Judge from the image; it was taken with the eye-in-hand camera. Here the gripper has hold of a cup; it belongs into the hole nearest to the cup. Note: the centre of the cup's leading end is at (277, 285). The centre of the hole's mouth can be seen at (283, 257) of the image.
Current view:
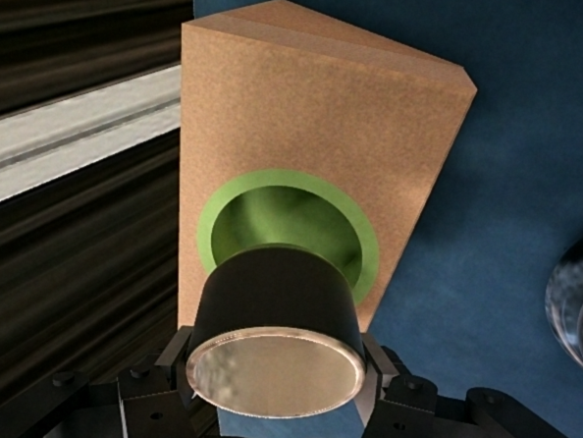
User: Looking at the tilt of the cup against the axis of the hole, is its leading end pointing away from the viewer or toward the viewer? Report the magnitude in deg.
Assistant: 7° toward
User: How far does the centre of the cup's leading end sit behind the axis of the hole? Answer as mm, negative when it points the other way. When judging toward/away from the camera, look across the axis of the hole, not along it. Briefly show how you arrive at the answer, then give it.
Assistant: Leading end at (277, 285), hole at (283, 257)
Gap along the axis ≈ 7.5 mm
Pushed straight in, it lands at (281, 274)
Its miss has a component of 17.2 px away from the viewer
Scale that way ≈ 1.96 px/mm
Offset = 17.2 / 1.96 = 8.8 mm
So: 8.8
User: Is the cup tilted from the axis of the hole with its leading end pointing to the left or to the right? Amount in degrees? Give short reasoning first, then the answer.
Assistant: Leading end at (277, 285)
30 mm back along its center line: (275, 351)
If it were straight, that would be at (257, 340)
The difference has a component of 21.0 px to the right
At about 2.92 px/mm, that's 21.0 / 2.92 = 7.2 mm
Its tail end leans asin(7.2 / 30) = 14° that way, so its leading end points to the left
So: 14° left
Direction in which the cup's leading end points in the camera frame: [0.03, -0.74, 0.67]
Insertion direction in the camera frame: [0.24, -0.60, 0.77]
